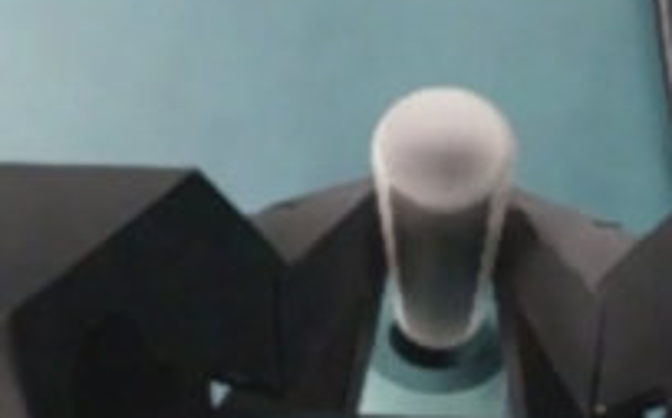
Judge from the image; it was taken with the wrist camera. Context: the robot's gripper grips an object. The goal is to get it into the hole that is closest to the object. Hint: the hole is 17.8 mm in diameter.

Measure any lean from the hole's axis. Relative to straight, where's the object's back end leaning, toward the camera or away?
It's leaning toward the camera.
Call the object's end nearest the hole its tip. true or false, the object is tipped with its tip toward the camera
false
